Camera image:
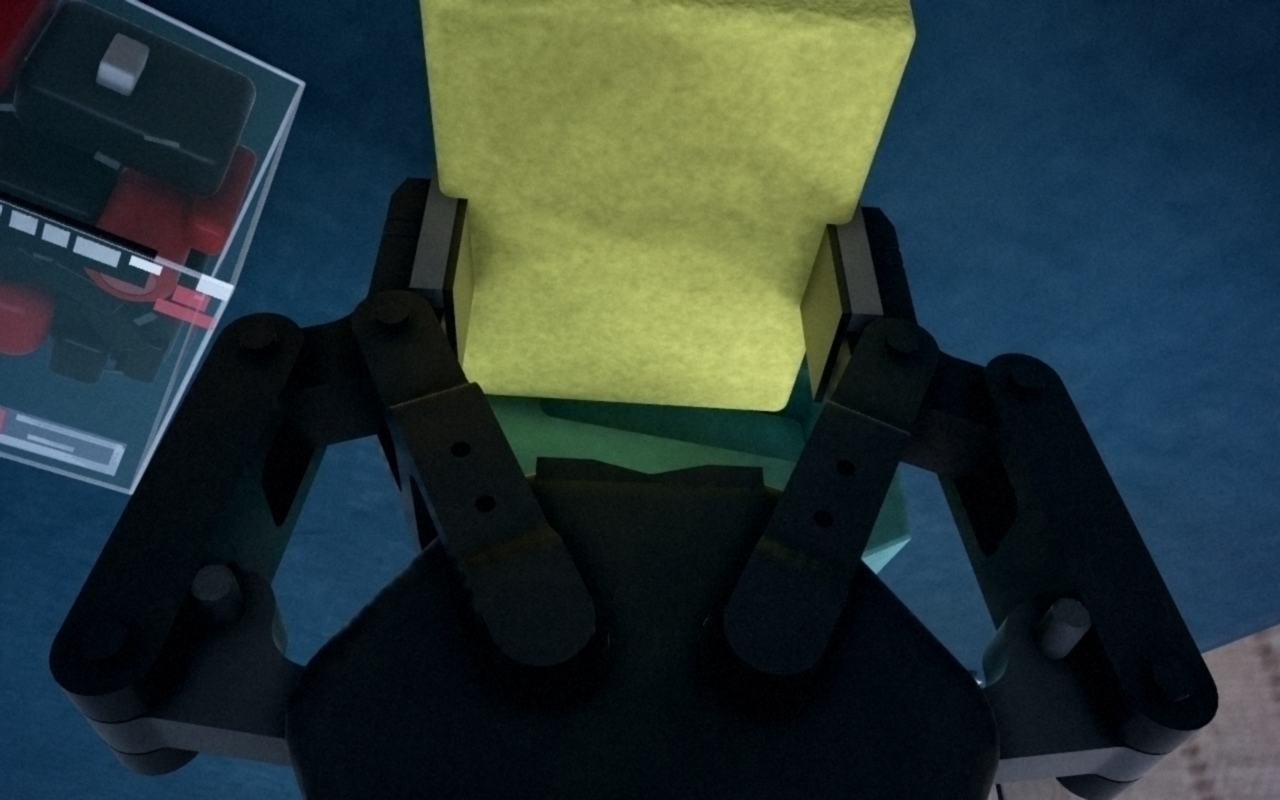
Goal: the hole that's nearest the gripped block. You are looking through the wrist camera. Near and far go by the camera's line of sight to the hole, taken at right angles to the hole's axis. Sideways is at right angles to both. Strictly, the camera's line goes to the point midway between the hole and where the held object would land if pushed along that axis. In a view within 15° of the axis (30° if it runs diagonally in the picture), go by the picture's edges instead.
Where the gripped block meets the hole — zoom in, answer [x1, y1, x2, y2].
[250, 0, 1030, 780]
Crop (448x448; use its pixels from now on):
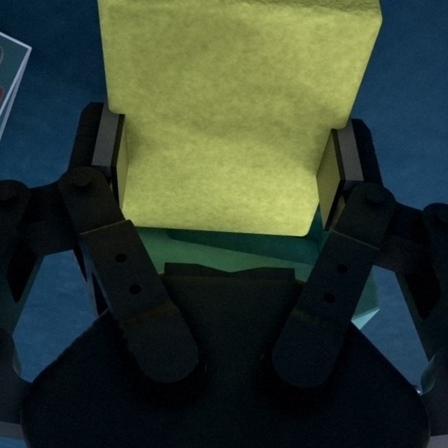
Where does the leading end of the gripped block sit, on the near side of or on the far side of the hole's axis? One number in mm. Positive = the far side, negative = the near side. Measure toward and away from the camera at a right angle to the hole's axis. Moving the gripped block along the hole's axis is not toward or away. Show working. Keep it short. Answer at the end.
Leading end at (215, 205), hole at (256, 225)
Gap along the axis ≈ 8.2 mm
Pushed straight in, it lands at (210, 218)
Its miss has a component of 13.4 px to the near side
Scale that way ≈ 1.86 px/mm
Offset = 13.4 / 1.86 = 7.2 mm
So: -7.2
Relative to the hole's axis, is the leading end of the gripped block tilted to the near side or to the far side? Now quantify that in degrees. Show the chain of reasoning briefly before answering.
Leading end at (215, 205)
50 mm back along its center line: (226, 111)
If it were straight, that would be at (258, 108)
The difference has a component of 13.6 px to the near side
At about 1.97 px/mm, that's 13.6 / 1.97 = 6.9 mm
Its rear end leans asin(6.9 / 50) = 8° that way, so its leading end points to the far side
So: Far side, 8 degrees
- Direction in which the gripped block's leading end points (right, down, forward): [-0.08, 0.56, 0.82]
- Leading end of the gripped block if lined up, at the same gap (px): (263, 213)
